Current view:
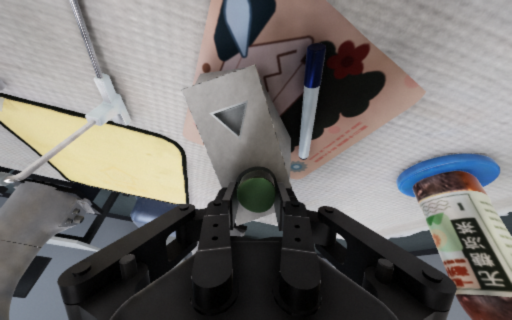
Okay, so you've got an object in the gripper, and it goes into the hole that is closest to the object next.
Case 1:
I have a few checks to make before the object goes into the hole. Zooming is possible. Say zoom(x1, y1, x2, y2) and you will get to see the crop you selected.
zoom(200, 130, 300, 230)
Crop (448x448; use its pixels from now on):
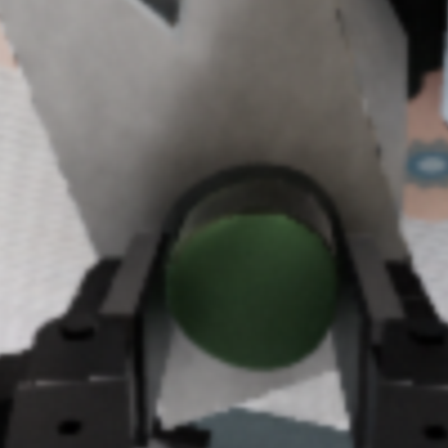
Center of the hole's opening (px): (253, 253)
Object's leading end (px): (257, 250)
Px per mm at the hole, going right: 5.1
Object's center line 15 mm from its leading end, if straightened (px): (265, 283)
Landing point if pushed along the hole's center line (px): (256, 245)
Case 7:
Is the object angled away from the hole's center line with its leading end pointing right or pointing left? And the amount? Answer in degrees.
6° right
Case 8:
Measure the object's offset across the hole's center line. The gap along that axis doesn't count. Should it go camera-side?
No.
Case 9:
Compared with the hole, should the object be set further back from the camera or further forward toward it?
Further back
